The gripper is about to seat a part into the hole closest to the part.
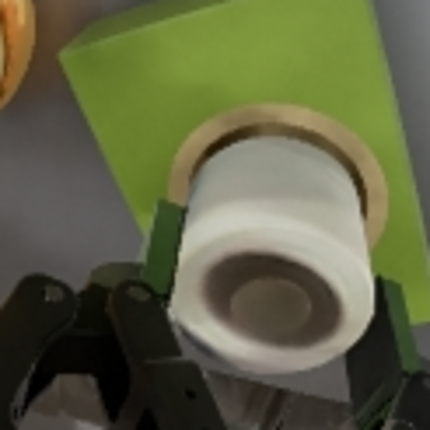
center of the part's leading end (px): [272, 211]
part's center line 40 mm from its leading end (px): [271, 292]
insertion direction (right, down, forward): [0.10, -0.57, 0.81]
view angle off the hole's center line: 35°
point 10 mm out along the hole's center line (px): [273, 220]
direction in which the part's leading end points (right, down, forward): [-0.01, -0.57, 0.82]
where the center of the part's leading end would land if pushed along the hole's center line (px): [274, 200]
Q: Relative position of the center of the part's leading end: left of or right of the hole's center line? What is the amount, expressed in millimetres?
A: left, 1 mm
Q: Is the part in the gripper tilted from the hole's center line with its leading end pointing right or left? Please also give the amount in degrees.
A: left, 6°
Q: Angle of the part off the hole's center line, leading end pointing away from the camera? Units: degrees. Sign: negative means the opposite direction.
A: 2
